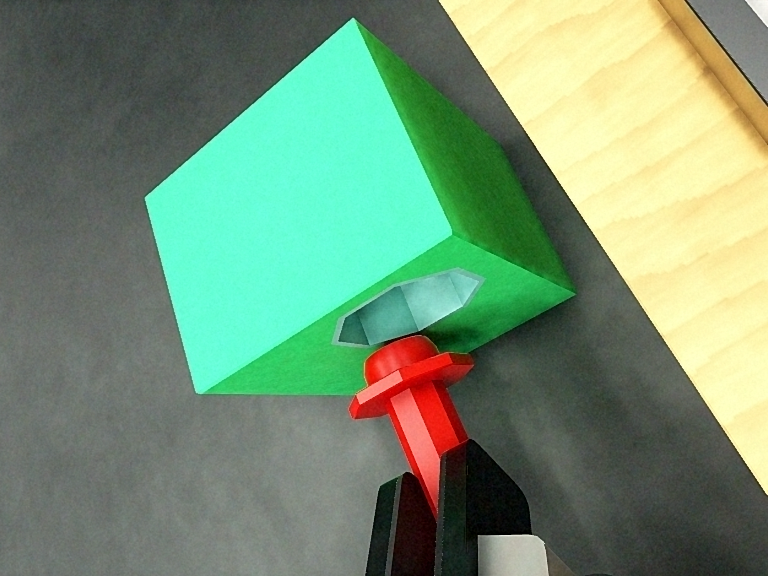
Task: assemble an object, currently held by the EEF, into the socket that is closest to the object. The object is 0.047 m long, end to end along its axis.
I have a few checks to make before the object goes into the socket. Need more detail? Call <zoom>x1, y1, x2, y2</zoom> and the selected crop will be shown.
<zoom>270, 230, 530, 490</zoom>
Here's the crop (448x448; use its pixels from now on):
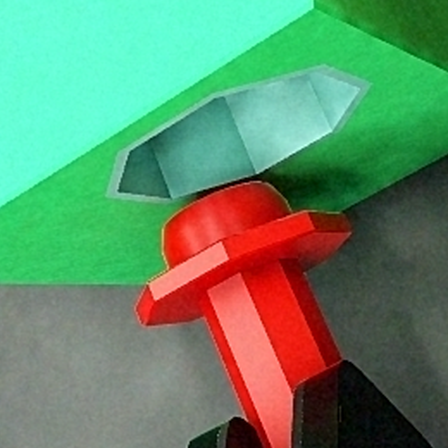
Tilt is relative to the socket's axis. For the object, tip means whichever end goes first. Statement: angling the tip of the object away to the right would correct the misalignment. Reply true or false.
true
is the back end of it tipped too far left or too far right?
right
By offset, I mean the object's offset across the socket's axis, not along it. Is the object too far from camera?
Yes
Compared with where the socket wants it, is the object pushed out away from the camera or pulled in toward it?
Pushed out
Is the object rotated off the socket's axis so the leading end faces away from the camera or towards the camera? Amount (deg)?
towards, 1°
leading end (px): (216, 207)
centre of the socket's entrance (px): (238, 140)
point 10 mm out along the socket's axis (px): (268, 214)
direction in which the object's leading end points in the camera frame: [-0.38, -0.86, 0.34]
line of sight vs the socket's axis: 71°
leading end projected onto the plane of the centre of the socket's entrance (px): (210, 192)
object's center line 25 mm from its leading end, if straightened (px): (286, 386)
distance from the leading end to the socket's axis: 16.8 mm
